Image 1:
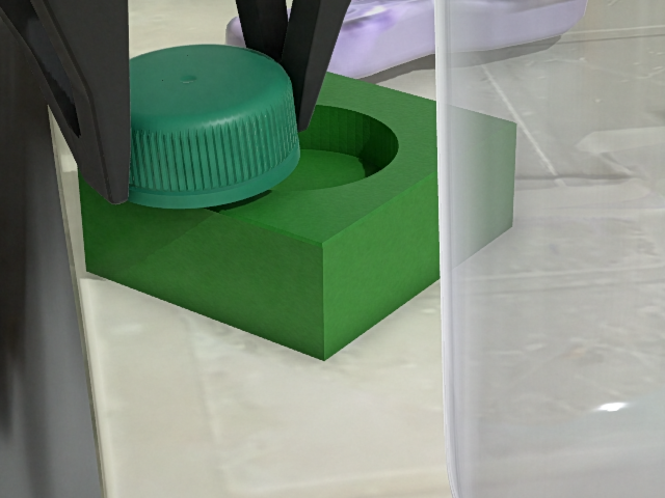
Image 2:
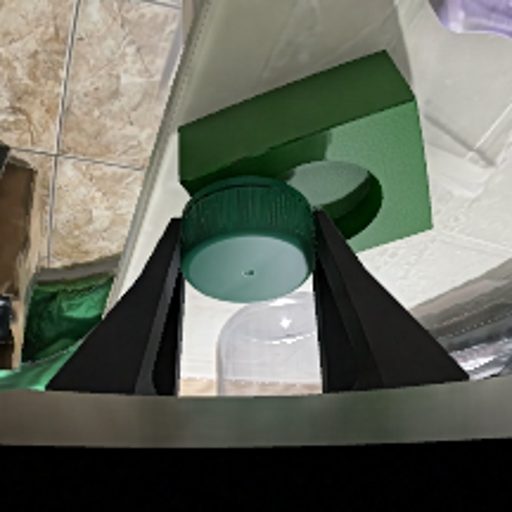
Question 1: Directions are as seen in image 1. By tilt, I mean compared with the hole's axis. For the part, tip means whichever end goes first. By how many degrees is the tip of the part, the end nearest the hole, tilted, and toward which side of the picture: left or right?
3° to the right
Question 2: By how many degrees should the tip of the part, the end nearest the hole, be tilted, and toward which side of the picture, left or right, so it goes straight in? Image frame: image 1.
3° to the left
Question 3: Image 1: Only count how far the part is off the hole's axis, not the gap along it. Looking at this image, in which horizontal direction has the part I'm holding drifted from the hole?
To the left.
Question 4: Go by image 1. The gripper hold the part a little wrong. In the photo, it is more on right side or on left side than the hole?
Left side
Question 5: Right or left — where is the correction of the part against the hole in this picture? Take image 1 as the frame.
Right
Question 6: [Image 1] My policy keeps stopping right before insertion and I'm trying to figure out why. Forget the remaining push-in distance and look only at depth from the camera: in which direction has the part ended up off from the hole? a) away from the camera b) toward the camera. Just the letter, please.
b
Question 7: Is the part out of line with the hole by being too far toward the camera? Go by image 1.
Yes
